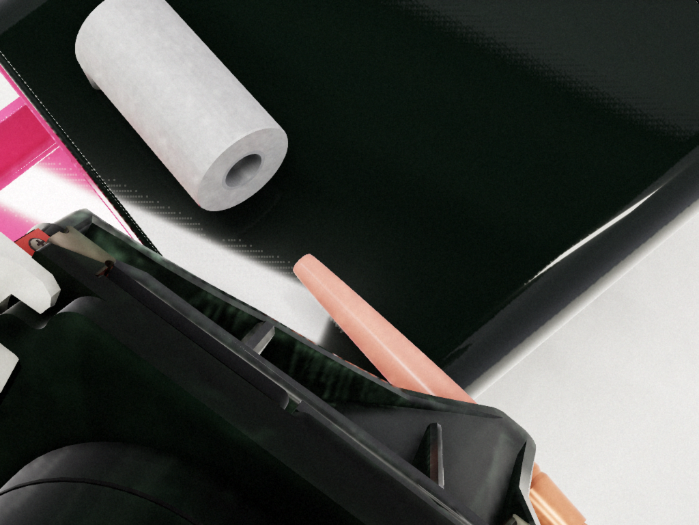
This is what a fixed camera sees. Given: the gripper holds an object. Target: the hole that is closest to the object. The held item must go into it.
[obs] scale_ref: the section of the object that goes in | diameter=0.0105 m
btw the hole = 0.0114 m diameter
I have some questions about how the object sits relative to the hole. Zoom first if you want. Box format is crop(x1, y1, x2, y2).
crop(90, 100, 420, 430)
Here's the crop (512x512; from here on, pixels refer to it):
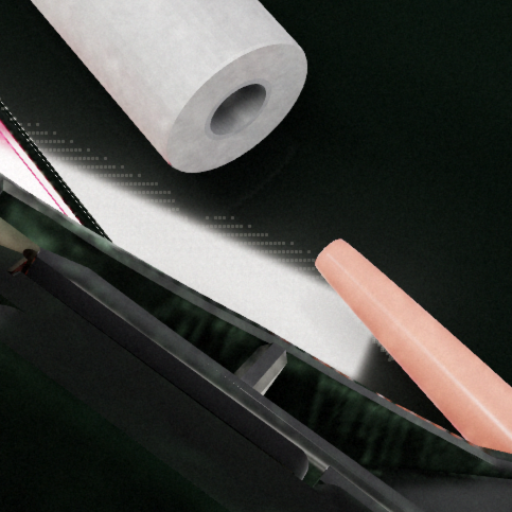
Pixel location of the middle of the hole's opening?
[238, 109]
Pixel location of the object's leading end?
[324, 248]
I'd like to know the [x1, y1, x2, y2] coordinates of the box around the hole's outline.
[210, 83, 265, 134]
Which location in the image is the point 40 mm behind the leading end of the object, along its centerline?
[497, 423]
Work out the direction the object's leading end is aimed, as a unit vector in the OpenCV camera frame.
[-0.68, -0.68, 0.28]
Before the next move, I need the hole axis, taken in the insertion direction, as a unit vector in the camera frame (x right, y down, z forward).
[-0.62, -0.70, 0.35]
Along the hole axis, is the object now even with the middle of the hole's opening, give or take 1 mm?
no
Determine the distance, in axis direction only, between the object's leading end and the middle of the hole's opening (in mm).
27.7 mm
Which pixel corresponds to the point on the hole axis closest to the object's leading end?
[340, 225]
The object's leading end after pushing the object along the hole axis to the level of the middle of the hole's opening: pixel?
[224, 132]
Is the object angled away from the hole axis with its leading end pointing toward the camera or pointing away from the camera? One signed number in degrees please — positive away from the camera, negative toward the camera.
-4
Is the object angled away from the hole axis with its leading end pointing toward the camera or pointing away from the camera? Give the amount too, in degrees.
toward, 4°
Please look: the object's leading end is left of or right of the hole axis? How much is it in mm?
left, 4.3 mm
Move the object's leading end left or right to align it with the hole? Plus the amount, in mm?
right, 4.3 mm
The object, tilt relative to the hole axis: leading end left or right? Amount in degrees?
left, 4°
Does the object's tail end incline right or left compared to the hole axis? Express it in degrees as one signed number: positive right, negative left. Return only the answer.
4
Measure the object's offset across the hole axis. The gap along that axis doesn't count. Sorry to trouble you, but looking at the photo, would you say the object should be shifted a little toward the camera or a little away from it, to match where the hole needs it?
toward
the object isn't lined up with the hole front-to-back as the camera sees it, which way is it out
back, away from the camera
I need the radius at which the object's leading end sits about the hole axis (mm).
5.2 mm
